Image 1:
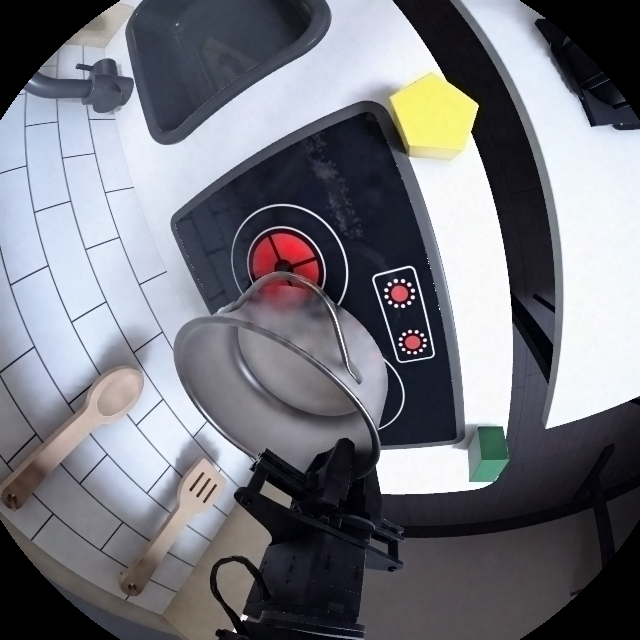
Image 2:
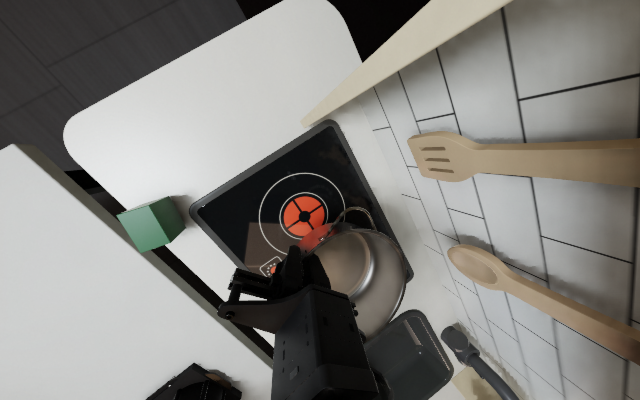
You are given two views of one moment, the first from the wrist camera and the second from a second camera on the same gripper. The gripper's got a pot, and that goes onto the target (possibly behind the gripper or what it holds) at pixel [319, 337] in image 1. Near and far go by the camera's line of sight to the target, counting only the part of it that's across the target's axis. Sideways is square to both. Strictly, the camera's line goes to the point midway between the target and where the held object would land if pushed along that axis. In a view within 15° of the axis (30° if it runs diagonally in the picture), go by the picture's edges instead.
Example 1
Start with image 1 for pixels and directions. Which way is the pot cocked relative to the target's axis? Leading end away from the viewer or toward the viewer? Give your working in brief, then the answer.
Leading end at [303, 361]
50 mm back along its center line: [262, 419]
If it were straight, that would be at [266, 417]
The difference has a component of 4.0 px away from the viewer
At about 0.99 px/mm, that's 4.0 / 0.99 = 4.0 mm
Its tail end leans asin(4.0 / 50) = 5° that way, so its leading end points toward the viewer
So: Toward

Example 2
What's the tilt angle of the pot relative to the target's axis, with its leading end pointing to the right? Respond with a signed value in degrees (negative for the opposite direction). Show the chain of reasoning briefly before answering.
Leading end at [303, 361]
50 mm back along its center line: [262, 419]
If it were straight, that would be at [266, 417]
The difference has a component of 2.6 px to the left
At about 1.98 px/mm, that's 2.6 / 1.98 = 1.3 mm
Its tail end leans asin(1.3 / 50) = 1° that way, so its leading end points to the right
So: 1
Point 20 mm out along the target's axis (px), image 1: [309, 352]
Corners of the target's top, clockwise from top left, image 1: [173, 223], [372, 108], [457, 439], [293, 444]
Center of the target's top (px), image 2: [324, 250]
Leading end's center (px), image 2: [332, 265]
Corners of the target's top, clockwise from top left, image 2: [194, 210], [332, 123], [411, 276], [318, 346]
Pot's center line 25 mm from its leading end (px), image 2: [341, 277]
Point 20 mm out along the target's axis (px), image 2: [329, 257]
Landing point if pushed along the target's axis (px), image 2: [324, 252]
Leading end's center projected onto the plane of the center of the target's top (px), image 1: [320, 334]
